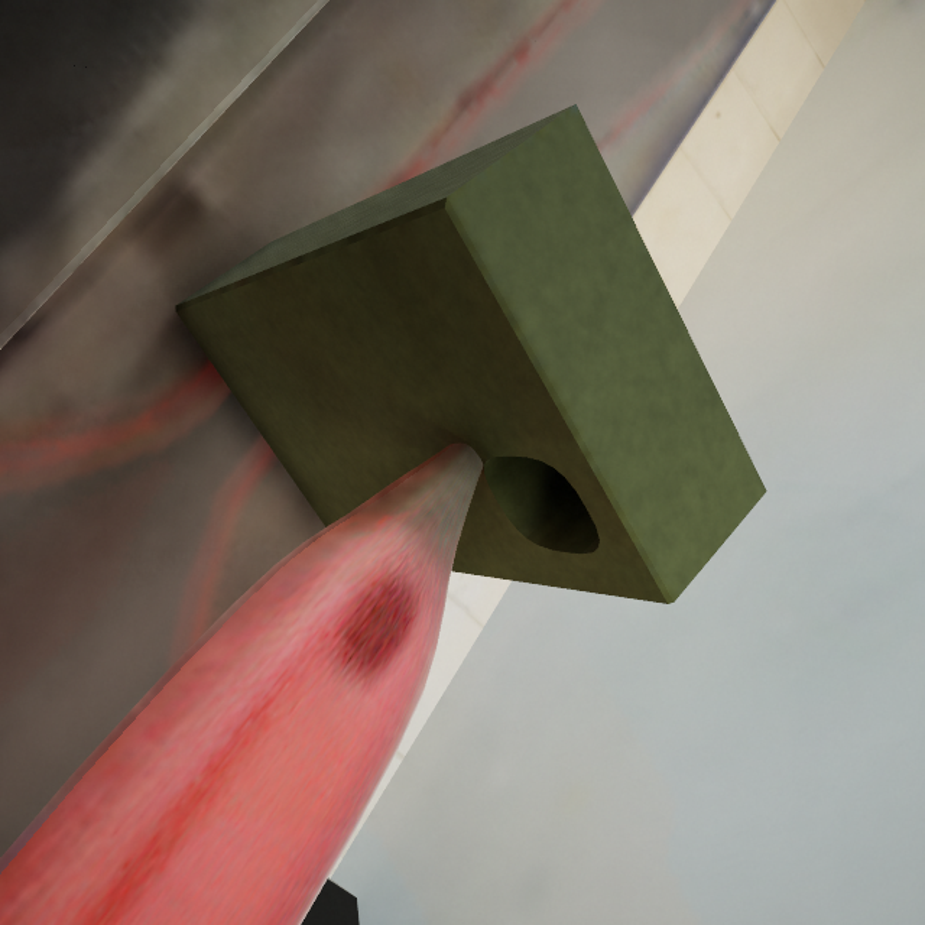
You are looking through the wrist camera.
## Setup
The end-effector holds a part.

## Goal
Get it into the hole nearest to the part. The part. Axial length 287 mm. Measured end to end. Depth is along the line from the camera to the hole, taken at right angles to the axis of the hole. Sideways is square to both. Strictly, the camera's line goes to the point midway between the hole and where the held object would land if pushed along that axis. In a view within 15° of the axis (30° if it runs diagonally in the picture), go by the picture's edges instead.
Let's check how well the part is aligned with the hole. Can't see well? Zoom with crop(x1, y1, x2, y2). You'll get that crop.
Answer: crop(240, 310, 690, 760)
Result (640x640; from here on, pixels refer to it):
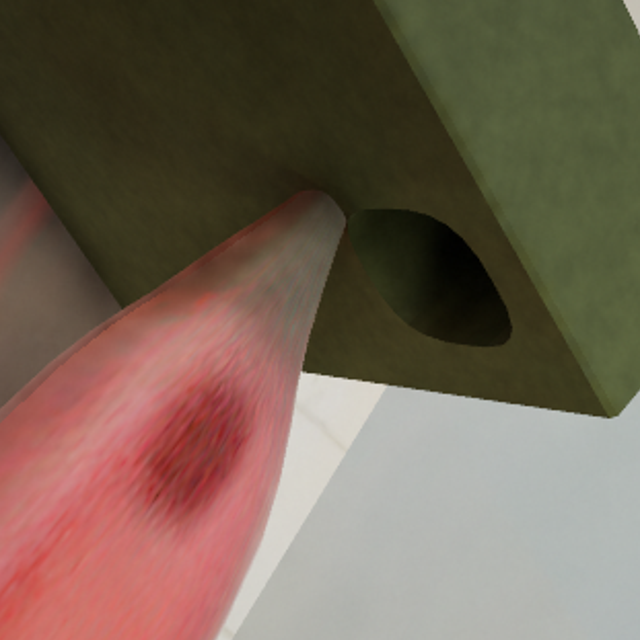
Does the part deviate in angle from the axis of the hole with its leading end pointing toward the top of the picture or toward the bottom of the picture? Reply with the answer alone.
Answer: Up
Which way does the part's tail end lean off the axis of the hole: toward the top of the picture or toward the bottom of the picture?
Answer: Down
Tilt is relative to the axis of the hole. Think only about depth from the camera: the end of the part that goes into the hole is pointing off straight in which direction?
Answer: Away from the camera
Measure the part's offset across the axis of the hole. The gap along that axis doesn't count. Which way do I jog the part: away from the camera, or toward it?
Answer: toward
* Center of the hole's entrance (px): (426, 278)
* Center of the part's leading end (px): (320, 208)
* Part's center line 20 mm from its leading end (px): (173, 395)
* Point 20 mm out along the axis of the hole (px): (247, 458)
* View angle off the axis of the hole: 61°
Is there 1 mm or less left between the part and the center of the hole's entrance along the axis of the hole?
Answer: Yes
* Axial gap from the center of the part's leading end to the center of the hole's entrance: 0.5 mm
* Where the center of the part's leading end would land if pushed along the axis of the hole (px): (324, 205)
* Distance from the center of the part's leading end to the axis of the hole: 10.2 mm
